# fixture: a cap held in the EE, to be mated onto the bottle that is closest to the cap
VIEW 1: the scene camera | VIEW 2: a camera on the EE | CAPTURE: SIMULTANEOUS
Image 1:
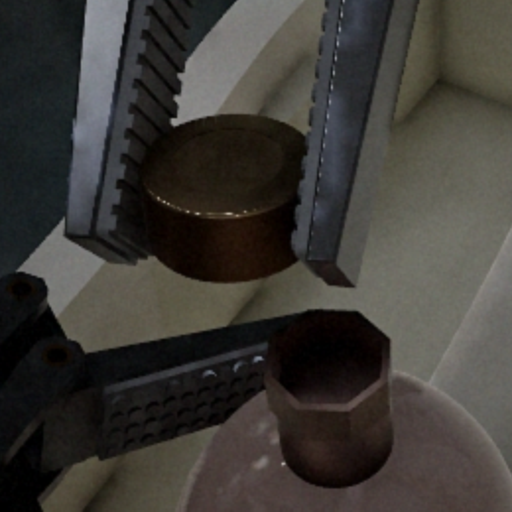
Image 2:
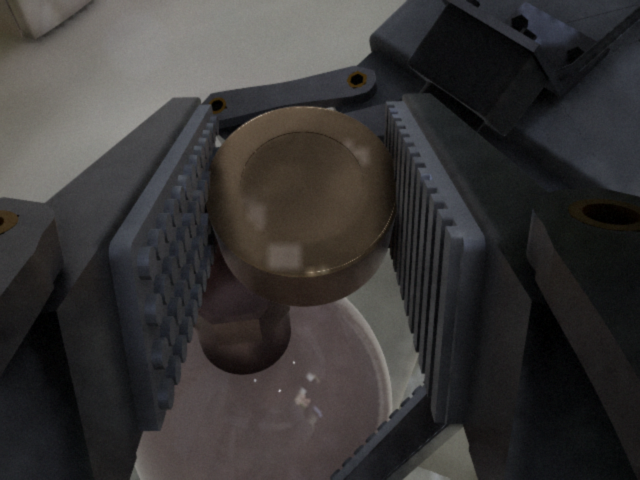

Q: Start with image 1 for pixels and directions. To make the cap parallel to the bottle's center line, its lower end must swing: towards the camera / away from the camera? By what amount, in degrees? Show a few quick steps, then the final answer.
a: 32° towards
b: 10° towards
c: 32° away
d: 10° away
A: Lower end at (234, 229)
10 mm back along its center line: (229, 182)
If it were straight, that would be at (227, 189)
The difference has a component of 7.2 px away from the camera
At about 4.34 px/mm, that's 7.2 / 4.34 = 1.7 mm
Its back end leans asin(1.7 / 10) = 10° that way, so its lower end points towards the camera
So: d

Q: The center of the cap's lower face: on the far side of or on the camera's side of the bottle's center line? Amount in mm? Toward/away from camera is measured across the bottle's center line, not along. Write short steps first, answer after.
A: Image 1: lower end at (234, 229), bottle at (327, 358)
Image 2: lower end at (304, 226), bottle at (232, 274)
Let g be the gap along the axis, d the offset away from image 1's camera, and s the offset to the right in image 1
s ≈ -12.7 mm
In image 1 it looks 23.5 mm out along the axis: 0.59 g + 0.8 d + 0.04 s = 23.5
In image 2 it looks 5.1 mm out along the axis: 0.54 g - 0.84 d - 0.07 s = 5.1
Solving: g = 25.4 mm, d = 11.3 mm
So: far side, 11.3 mm

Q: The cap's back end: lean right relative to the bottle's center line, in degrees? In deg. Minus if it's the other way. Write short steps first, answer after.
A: Lower end at (234, 229)
10 mm back along its center line: (229, 182)
If it were straight, that would be at (227, 189)
The difference has a component of 3.4 px right
At about 6.12 px/mm, that's 3.4 / 6.12 = 0.6 mm
Its back end leans asin(0.6 / 10) = 3° that way, so its lower end points left
So: +3
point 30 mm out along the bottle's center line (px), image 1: (315, 249)
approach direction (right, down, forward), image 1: [0.01, 0.67, 0.75]
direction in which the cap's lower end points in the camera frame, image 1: [-0.02, 0.78, 0.62]
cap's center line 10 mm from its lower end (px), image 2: (302, 198)
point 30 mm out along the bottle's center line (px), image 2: (211, 181)
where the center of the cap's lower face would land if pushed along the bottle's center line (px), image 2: (308, 299)
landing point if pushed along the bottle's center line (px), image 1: (250, 321)
